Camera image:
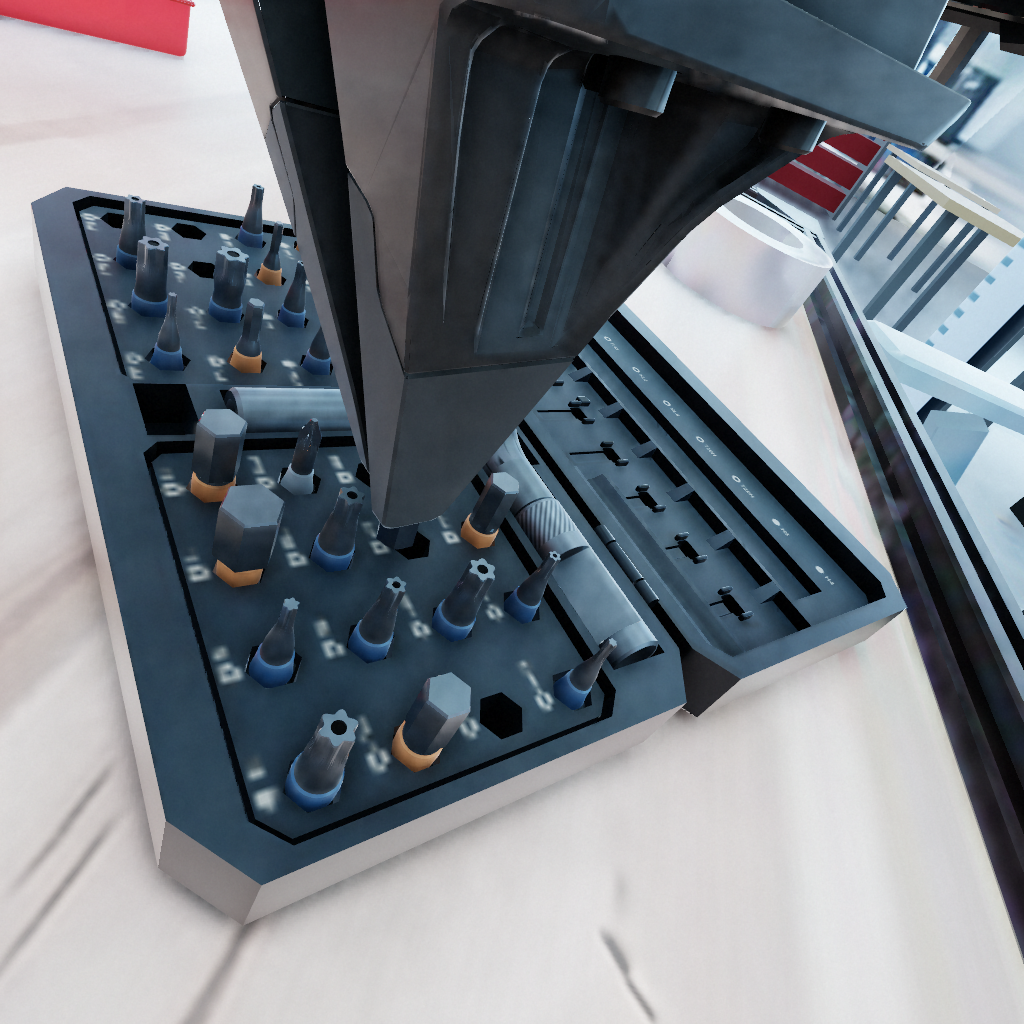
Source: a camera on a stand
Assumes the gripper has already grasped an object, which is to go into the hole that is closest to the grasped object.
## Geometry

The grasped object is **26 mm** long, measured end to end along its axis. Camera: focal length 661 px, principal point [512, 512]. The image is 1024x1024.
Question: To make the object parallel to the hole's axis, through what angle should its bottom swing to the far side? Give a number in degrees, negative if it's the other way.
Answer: +3

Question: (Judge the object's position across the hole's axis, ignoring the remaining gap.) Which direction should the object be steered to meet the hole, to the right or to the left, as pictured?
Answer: It should be steered to the right.

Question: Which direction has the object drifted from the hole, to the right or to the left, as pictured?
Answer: It has drifted to the left.

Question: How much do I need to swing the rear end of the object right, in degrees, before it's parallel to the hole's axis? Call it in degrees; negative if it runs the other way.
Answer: +5

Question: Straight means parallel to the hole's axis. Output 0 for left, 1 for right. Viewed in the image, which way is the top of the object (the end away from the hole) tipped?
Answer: 0

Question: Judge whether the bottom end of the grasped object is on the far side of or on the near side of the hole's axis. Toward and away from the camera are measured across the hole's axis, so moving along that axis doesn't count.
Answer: Near side

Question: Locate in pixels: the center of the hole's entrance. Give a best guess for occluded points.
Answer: [410, 543]

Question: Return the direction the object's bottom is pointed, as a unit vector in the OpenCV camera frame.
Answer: [-0.31, 0.74, 0.59]

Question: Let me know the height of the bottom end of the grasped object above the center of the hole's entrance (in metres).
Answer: 0.003

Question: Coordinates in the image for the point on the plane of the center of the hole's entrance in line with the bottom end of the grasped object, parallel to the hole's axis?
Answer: [390, 548]

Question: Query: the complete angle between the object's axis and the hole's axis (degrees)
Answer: 6
